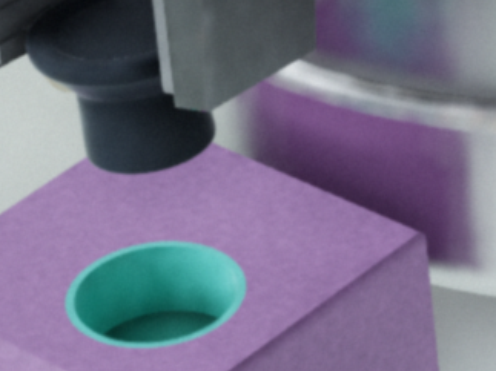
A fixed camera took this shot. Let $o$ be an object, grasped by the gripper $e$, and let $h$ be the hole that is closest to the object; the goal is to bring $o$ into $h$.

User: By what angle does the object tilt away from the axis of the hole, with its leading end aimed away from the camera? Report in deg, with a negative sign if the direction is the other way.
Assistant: -6
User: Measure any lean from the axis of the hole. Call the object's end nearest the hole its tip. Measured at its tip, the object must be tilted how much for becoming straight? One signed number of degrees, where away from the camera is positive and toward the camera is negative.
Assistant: +6°
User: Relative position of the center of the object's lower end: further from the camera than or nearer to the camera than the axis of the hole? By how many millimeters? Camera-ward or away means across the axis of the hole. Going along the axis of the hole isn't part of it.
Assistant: Further, 0.6 mm
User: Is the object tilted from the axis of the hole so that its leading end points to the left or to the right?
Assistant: Right
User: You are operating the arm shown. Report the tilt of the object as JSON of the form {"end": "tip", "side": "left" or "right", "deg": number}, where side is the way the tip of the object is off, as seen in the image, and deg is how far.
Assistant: {"end": "tip", "side": "right", "deg": 3}
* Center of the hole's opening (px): (155, 293)
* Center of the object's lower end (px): (151, 142)
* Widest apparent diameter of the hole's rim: 165 px
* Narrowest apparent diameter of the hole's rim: 95 px
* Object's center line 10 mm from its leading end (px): (136, 71)
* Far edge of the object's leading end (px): (147, 112)
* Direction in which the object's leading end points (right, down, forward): [0.16, 0.86, 0.49]
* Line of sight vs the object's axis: 63 degrees
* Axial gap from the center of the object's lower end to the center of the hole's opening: 22.2 mm
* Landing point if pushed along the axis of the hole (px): (172, 288)
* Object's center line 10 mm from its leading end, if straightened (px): (141, 74)
